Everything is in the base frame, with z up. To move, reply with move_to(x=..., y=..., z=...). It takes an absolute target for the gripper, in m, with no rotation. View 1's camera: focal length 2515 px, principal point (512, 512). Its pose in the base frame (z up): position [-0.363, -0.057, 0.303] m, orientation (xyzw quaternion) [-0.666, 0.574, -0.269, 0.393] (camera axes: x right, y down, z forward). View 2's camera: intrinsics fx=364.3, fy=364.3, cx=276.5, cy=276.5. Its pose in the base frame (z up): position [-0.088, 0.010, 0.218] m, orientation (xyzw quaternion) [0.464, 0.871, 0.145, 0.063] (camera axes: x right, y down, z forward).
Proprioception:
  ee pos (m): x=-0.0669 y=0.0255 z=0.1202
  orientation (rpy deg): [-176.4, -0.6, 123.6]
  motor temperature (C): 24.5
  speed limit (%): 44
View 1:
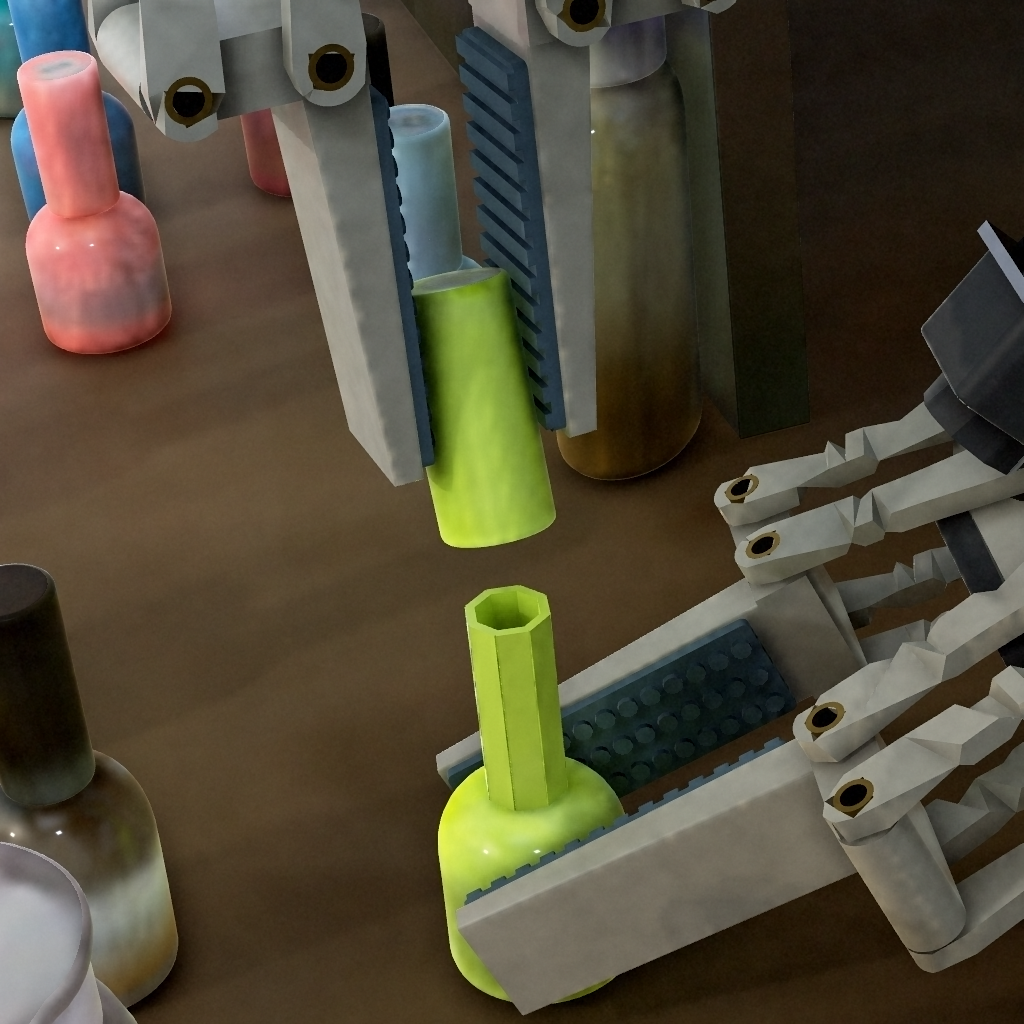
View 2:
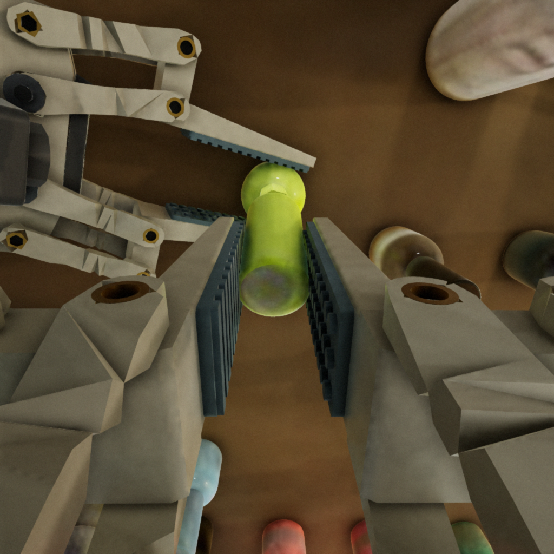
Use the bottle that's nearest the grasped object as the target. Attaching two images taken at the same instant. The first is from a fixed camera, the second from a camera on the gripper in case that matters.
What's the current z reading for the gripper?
0.1202 m
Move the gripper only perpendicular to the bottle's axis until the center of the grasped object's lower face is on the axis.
move_to(x=-0.0675, y=0.0255, z=0.1202)
